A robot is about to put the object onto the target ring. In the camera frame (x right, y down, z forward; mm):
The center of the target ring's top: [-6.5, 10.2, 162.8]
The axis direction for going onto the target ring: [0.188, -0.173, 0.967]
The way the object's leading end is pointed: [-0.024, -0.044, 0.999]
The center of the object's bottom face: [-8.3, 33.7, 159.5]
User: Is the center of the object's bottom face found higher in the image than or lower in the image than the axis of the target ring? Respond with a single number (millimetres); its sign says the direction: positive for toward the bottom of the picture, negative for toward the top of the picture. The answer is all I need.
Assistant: 22.5

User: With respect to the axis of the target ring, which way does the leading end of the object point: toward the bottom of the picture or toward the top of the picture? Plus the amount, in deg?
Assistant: down, 8°

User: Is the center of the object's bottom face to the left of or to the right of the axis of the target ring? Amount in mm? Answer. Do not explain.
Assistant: left, 0.4 mm

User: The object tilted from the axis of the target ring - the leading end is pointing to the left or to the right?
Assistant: left
